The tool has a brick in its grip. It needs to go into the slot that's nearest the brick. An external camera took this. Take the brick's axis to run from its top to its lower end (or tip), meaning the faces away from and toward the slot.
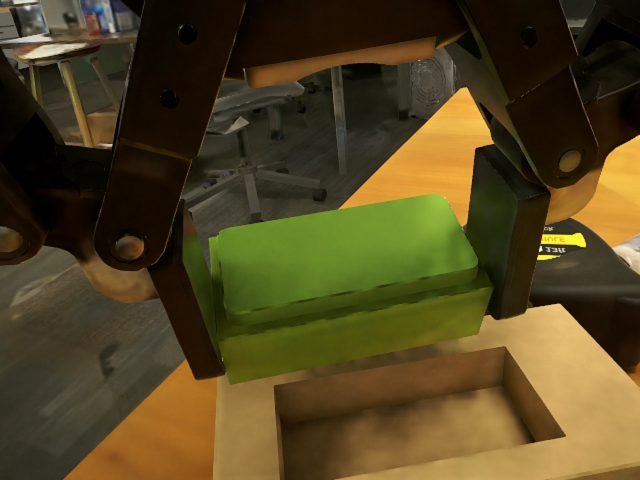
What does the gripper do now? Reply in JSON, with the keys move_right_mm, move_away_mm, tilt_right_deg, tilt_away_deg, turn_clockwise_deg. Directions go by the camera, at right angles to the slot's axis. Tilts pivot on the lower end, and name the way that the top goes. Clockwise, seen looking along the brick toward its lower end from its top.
{"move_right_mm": 14.5, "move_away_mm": -20.7, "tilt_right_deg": -4, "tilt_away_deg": 19, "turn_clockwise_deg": 3}

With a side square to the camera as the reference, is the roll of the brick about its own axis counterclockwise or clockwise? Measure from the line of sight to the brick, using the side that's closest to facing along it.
counterclockwise

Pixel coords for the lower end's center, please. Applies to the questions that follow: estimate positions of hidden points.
(343, 308)

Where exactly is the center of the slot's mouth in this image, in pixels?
(406, 408)

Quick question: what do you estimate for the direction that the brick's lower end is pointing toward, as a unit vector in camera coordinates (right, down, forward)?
[0.03, 0.68, 0.73]

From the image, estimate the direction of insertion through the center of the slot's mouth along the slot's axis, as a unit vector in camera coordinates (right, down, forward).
[0.10, 0.88, 0.47]

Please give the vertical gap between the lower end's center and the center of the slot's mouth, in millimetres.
16

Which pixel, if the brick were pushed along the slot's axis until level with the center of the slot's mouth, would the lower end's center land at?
(347, 355)

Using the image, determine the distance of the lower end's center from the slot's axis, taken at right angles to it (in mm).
25
